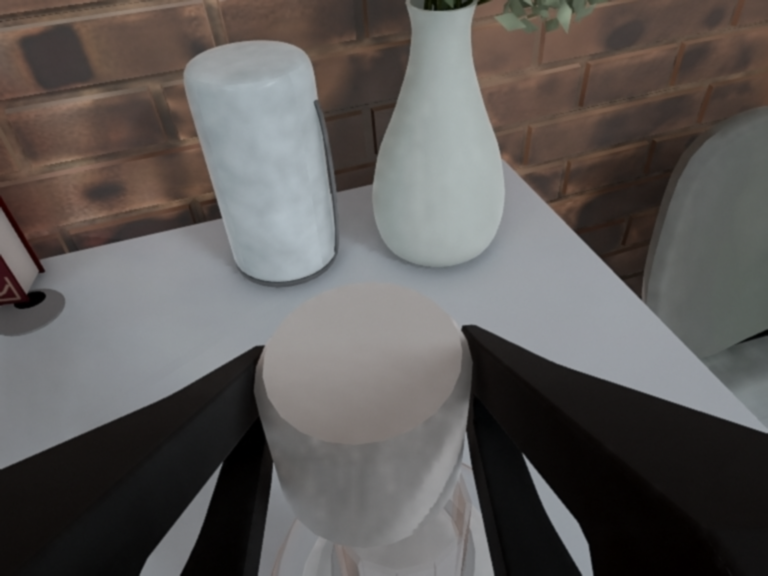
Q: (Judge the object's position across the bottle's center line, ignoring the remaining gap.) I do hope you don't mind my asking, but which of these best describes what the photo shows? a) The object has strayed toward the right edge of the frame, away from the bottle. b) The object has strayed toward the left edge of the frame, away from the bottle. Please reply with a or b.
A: b

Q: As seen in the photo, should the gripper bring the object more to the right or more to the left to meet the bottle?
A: It should bring it more to the right.

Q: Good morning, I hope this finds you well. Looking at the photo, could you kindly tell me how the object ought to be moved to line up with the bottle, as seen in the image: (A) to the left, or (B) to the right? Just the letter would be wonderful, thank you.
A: B
